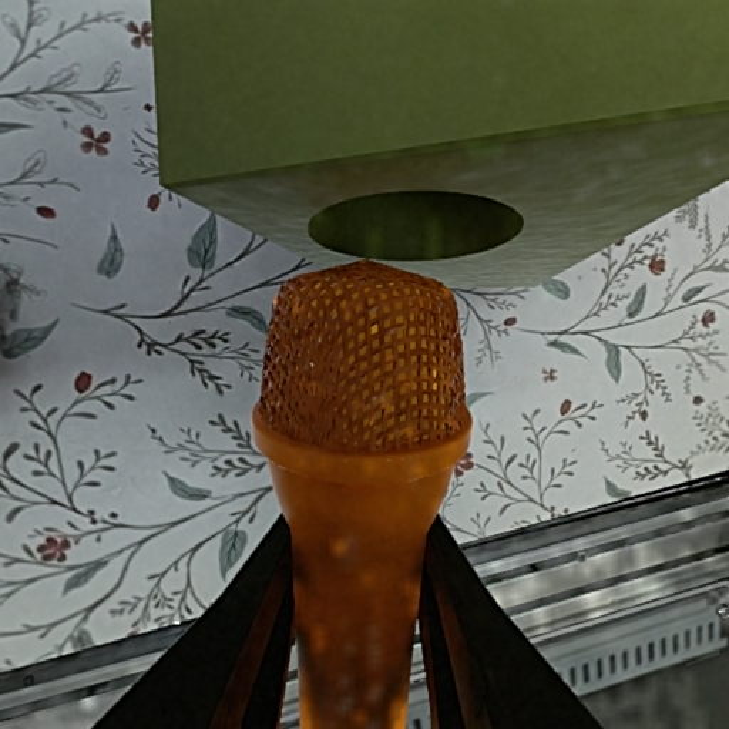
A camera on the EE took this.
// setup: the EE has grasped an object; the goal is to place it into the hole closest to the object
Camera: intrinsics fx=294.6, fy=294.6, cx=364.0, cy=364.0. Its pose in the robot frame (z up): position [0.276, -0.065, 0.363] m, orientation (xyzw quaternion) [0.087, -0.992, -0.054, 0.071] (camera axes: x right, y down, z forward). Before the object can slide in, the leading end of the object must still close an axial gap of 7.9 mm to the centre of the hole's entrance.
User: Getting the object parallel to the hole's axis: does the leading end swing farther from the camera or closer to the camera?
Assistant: farther
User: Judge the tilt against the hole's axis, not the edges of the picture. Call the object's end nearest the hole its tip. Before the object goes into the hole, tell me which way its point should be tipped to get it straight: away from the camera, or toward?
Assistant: Away
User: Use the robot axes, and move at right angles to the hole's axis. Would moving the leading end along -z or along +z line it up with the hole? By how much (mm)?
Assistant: 9.6 mm -z
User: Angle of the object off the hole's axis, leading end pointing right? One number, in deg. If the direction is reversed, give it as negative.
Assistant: +1
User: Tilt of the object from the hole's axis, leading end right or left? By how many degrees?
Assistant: 1 degree right
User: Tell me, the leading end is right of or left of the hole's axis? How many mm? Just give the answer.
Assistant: 9.6 mm left
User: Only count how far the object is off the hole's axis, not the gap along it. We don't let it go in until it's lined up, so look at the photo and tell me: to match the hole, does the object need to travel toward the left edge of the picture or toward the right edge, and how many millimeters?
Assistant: Toward the right edge, 9.6 mm
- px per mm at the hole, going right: 4.1
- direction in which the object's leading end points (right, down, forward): [0.03, -0.97, -0.22]
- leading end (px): (366, 258)
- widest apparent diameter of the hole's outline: 217 px
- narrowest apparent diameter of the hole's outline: 70 px
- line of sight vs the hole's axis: 73 degrees
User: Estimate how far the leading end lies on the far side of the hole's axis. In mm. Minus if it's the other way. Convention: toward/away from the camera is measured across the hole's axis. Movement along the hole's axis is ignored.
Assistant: -11.8
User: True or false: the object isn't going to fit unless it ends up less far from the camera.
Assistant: False
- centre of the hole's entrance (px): (409, 237)
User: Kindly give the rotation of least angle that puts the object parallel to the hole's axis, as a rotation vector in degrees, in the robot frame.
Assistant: [6, 1, -1]
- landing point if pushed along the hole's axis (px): (367, 220)
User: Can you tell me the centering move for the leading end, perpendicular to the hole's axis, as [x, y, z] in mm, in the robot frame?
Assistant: [-11.7, -1.8, -9.6]
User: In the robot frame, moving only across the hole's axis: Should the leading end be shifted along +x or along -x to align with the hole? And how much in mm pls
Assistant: 11.7 mm -x
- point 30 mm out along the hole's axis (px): (404, 358)
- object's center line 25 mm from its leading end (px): (363, 371)
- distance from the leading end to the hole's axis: 15.2 mm
